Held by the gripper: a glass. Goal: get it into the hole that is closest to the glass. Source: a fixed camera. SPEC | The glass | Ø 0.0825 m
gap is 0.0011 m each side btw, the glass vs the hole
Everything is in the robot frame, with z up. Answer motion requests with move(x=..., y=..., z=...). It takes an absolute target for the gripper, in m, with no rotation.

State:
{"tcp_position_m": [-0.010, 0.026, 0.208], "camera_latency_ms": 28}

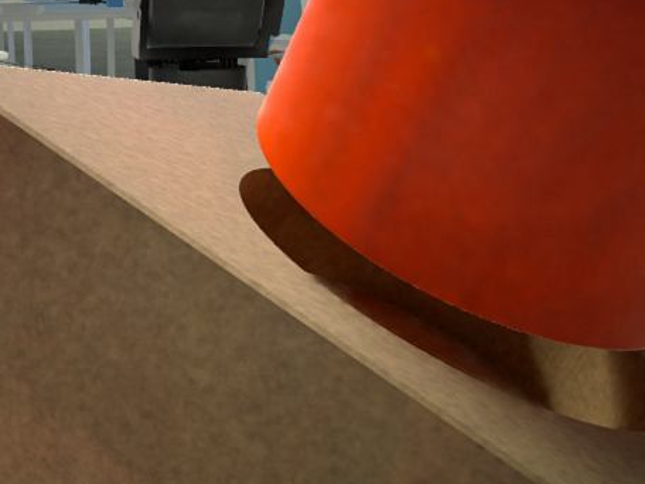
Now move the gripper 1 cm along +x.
move(x=0.000, y=0.026, z=0.208)

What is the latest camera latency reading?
28 ms
